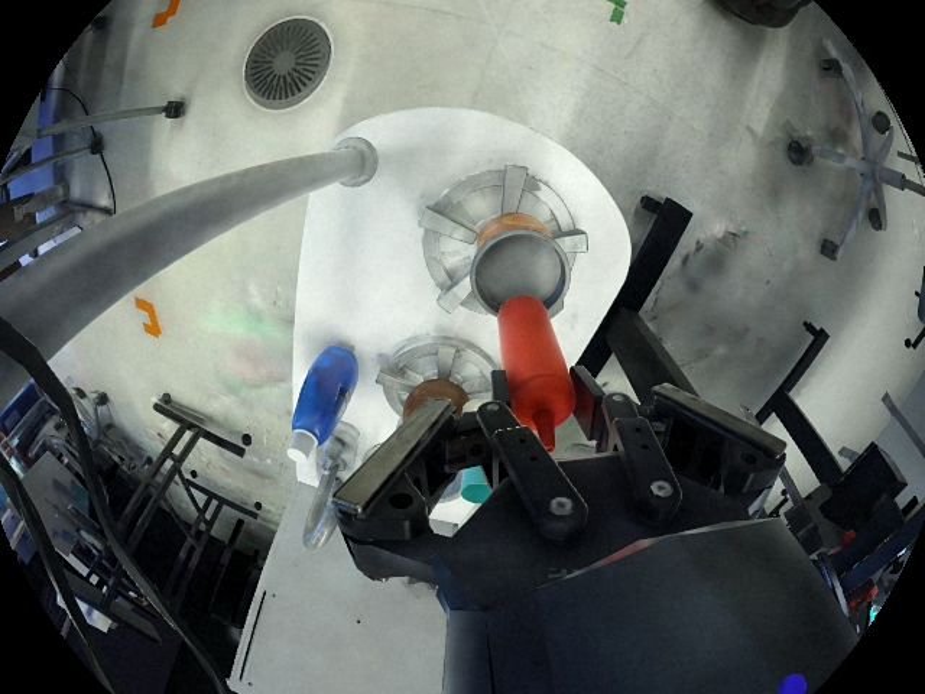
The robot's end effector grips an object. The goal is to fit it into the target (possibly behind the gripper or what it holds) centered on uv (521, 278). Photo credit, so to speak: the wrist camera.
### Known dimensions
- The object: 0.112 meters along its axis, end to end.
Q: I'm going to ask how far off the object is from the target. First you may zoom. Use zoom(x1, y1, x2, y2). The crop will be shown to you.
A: zoom(350, 160, 670, 480)
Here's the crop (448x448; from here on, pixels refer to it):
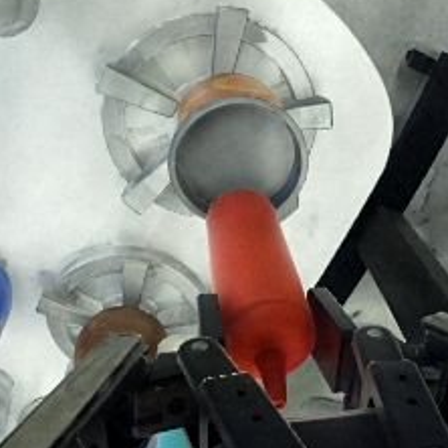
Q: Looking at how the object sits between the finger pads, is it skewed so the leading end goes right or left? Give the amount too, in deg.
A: Right, 1°
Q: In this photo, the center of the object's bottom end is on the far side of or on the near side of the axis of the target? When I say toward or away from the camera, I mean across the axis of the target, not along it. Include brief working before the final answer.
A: Leading end at [240, 219], target at [239, 165]
Gap along the axis ≈ 2.6 mm
Pushed straight in, it lands at [240, 217]
Its miss has a component of 50.8 px to the far side
Scale that way ≈ 1.9 px/mm
Offset = 50.8 / 1.9 = 26.7 mm
Answer: Far side
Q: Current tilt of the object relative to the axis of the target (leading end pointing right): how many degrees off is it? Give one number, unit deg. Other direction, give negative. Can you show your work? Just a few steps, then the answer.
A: Leading end at [240, 219]
50 mm back along its center line: [254, 281]
If it were straight, that would be at [253, 280]
The difference has a component of 0.8 px right
At about 2.51 px/mm, that's 0.8 / 2.51 = 0.3 mm
Its back end leans asin(0.3 / 50) = 0° that way
Answer: 0
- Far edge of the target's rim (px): [252, 219]
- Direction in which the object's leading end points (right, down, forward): [0.04, -0.56, 0.83]
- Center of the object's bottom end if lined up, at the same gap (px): [239, 167]
